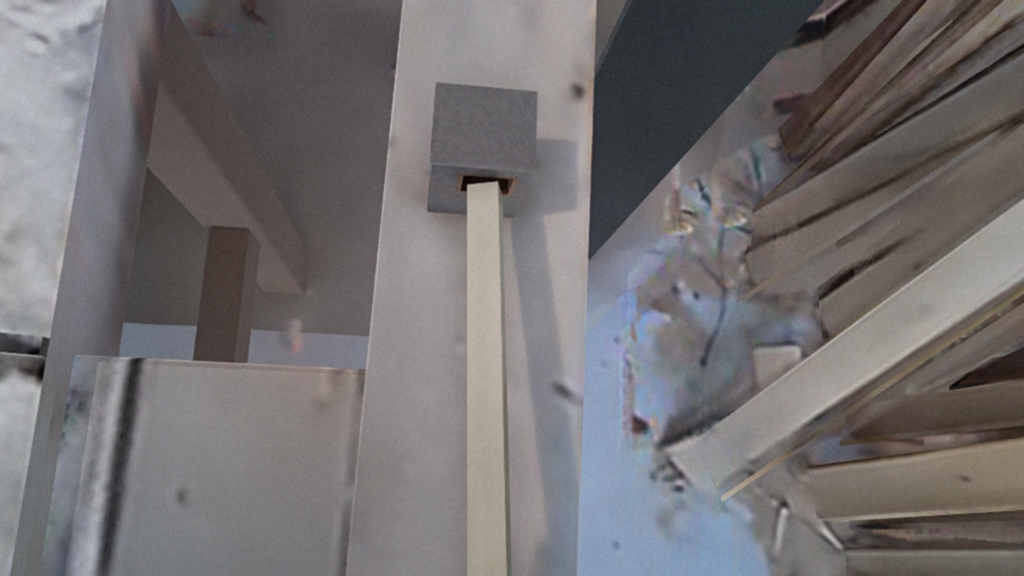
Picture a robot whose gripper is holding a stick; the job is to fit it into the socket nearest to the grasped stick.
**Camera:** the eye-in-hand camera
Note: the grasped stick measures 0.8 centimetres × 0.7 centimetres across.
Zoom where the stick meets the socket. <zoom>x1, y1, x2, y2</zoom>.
<zoom>380, 140, 580, 340</zoom>
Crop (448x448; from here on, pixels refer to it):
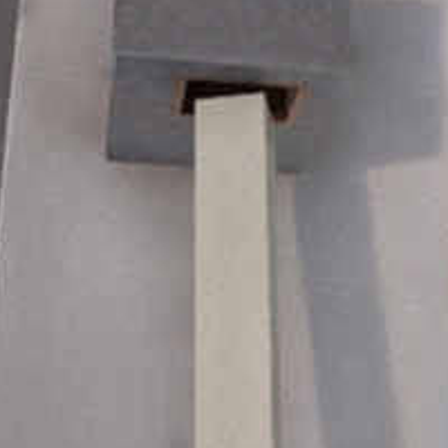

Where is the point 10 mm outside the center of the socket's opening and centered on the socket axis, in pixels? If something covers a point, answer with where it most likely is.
(234, 181)

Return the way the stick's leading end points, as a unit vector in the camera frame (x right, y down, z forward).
[-0.03, -0.90, 0.44]

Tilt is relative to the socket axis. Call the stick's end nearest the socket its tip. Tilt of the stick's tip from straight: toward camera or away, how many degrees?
Away, 14°

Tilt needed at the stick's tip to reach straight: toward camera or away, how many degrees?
Toward, 14°

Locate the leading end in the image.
(235, 113)

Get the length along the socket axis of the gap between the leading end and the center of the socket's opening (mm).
3 mm

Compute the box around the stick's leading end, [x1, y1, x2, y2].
[195, 92, 273, 132]

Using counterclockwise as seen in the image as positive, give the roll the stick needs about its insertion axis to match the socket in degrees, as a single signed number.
-16

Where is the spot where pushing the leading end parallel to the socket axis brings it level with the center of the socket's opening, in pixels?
(236, 85)

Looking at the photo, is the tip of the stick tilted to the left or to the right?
To the left.

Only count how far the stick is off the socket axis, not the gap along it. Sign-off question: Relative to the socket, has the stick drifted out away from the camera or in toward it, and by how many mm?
In toward the camera, 5 mm

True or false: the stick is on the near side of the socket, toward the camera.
True

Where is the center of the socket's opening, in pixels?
(238, 101)

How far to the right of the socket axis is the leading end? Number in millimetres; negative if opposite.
0
